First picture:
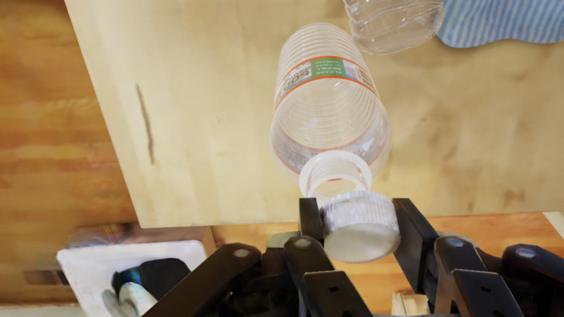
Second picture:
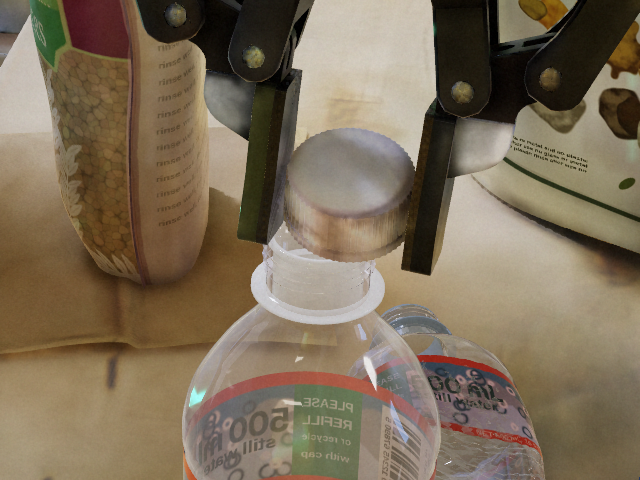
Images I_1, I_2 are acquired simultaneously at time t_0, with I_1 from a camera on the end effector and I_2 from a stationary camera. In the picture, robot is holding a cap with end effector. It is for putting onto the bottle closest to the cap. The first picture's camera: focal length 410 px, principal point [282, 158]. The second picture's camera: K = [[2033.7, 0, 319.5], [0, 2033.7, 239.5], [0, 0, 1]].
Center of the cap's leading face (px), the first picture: [355, 213]
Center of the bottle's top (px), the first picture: [337, 200]
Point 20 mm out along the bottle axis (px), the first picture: [341, 232]
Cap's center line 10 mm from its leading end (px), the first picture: [359, 234]
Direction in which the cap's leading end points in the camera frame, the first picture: [-0.01, -0.73, 0.69]
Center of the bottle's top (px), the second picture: [320, 234]
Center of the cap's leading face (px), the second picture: [348, 215]
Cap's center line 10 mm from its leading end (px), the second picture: [350, 185]
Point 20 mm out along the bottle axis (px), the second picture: [323, 161]
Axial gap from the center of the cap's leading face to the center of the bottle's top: 7.0 mm
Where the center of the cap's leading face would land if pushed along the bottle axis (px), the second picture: [347, 240]
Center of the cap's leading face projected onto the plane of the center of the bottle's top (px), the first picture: [353, 202]
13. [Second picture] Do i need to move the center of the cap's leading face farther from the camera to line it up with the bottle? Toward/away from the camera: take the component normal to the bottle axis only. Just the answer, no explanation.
Yes
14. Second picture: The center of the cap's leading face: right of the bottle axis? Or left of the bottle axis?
Right
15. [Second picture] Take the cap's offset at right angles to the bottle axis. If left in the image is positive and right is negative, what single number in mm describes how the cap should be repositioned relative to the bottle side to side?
+6.4 mm
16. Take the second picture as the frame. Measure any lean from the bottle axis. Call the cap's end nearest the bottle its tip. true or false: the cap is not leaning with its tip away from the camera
false
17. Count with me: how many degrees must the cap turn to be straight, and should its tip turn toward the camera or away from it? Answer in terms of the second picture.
16 degrees, toward the camera.
